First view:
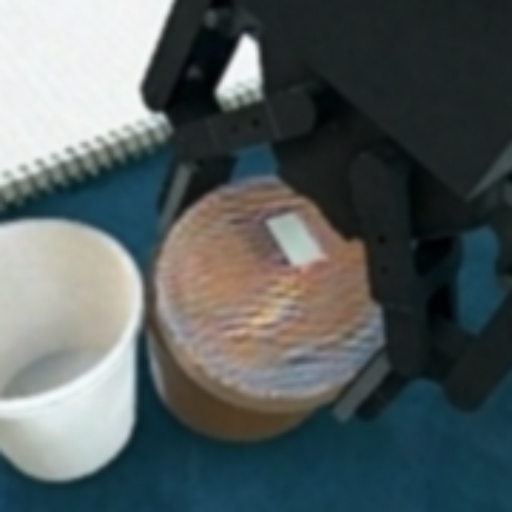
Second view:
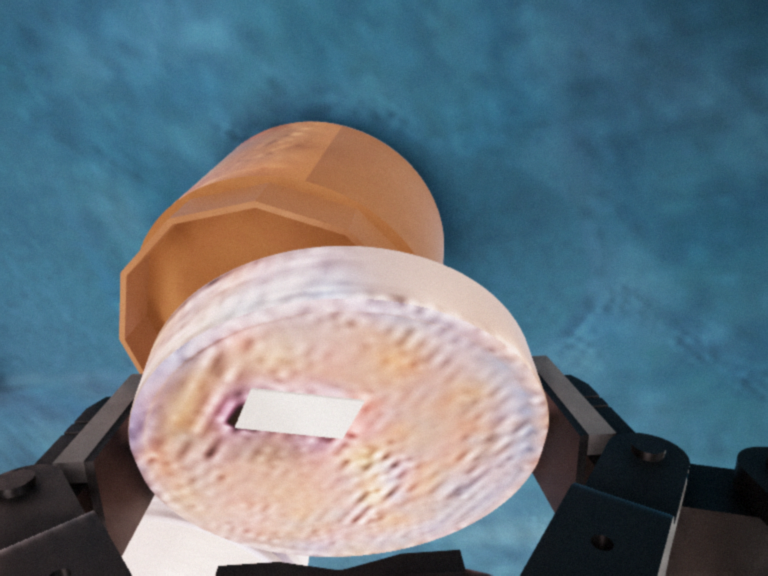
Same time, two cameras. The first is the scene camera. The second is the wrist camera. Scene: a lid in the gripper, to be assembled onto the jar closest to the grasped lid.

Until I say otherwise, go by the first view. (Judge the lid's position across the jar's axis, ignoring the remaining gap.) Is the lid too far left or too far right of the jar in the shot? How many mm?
Right, 11.3 mm
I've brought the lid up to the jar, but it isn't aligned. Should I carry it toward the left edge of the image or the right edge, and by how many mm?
The left edge, 11.3 mm
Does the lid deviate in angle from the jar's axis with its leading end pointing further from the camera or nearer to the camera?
further
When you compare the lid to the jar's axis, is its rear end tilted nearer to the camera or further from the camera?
nearer
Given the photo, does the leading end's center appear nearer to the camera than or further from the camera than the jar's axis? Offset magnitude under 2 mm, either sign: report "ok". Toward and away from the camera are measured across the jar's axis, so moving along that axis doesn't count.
nearer
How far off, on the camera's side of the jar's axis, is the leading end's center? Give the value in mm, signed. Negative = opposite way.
16.0
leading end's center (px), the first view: (277, 295)
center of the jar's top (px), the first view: (248, 274)
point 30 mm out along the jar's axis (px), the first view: (250, 222)
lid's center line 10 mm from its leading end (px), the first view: (280, 283)
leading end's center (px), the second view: (344, 400)
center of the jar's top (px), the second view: (272, 352)
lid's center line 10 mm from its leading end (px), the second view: (344, 437)
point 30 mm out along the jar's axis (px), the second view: (227, 448)
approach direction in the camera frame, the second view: [0.11, -0.51, 0.85]
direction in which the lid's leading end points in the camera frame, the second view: [-0.07, -0.61, 0.79]
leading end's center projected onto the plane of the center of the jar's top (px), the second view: (351, 371)
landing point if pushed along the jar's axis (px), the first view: (275, 311)
